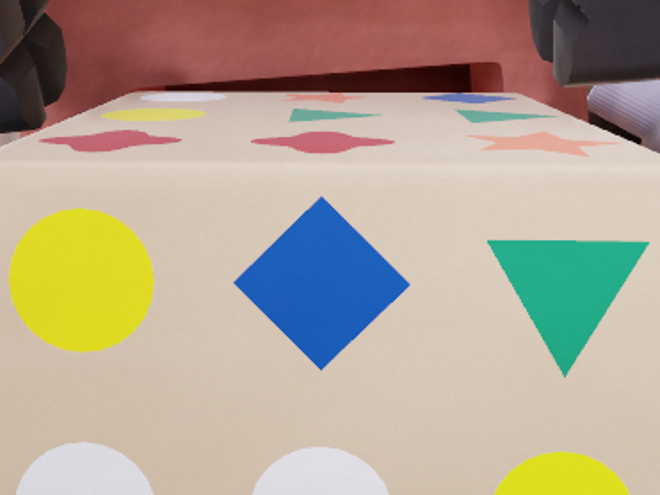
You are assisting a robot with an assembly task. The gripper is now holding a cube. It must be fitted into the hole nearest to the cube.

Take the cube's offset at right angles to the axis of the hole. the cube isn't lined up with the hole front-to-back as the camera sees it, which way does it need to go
forward, toward the camera
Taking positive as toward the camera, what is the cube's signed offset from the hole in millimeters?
-1 mm
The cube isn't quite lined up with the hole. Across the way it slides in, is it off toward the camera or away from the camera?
away
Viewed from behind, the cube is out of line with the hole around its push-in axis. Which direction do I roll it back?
Counterclockwise
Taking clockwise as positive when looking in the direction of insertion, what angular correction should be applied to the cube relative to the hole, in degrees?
-4°
